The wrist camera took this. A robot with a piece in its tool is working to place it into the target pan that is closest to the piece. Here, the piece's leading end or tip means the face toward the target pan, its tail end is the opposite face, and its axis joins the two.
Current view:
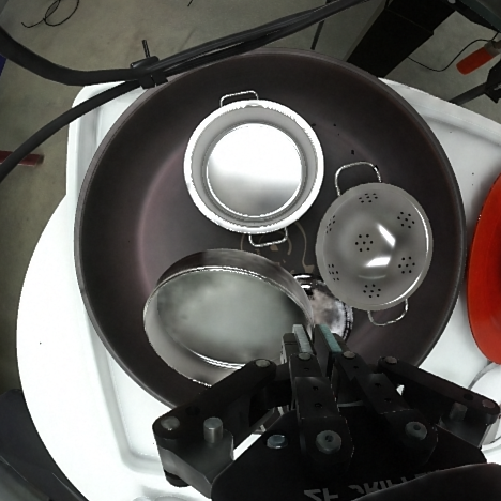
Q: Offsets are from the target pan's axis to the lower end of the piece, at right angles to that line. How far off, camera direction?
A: 29 mm too far from the camera.
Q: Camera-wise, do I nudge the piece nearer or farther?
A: nearer
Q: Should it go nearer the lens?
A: Yes
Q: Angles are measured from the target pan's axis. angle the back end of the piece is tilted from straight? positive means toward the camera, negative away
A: -20.3°
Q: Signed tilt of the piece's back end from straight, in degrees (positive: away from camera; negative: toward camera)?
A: +20.3°
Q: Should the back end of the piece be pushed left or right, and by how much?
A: Right, 3.9°
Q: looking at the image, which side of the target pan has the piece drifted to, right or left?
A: left
